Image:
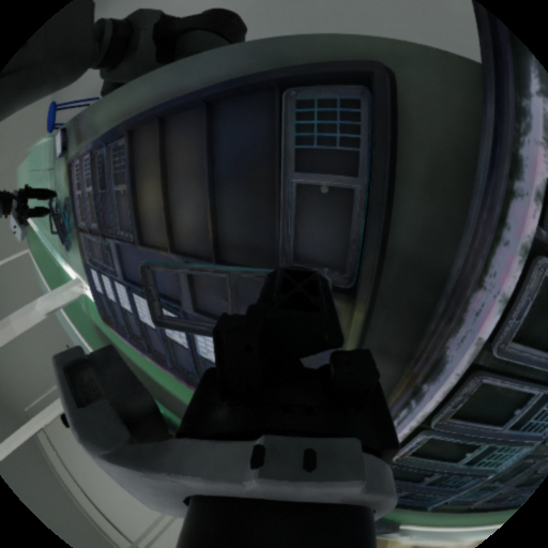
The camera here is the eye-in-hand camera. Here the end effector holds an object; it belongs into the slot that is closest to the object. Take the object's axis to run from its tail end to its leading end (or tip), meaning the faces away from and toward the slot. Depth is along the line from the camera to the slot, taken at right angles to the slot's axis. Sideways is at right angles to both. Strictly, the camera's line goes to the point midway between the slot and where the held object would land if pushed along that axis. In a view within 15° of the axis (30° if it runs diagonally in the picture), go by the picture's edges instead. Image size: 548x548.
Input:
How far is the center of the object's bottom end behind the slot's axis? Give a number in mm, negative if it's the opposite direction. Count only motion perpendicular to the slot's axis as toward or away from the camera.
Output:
-29.7
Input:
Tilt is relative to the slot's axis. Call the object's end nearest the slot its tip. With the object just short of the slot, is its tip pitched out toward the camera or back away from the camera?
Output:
Back away from the camera
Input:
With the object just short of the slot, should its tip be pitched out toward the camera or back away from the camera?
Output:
Out toward the camera
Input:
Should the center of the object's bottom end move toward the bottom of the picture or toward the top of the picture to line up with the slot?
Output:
down
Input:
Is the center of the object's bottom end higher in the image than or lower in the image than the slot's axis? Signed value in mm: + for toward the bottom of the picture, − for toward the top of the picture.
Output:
-9.8
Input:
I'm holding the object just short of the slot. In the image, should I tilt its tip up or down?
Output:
Down
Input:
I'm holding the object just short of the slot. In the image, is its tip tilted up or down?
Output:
Up
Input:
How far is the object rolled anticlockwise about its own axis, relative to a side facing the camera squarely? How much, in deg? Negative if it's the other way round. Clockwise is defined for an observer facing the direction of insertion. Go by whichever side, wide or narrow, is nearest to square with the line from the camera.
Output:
29
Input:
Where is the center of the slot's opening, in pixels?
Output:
[244, 306]
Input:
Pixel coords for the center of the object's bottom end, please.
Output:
[228, 302]
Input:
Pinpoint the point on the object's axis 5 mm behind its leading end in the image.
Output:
[226, 306]
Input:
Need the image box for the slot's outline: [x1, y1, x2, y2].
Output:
[184, 260, 325, 356]
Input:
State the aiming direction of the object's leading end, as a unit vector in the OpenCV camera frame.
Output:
[0.14, -0.42, 0.90]
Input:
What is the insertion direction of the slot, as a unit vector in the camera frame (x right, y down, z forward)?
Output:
[0.45, -0.38, 0.81]
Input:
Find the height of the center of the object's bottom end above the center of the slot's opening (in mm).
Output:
37.1 mm
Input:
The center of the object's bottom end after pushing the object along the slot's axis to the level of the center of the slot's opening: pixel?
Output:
[256, 280]
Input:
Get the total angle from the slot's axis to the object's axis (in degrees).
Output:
19 degrees
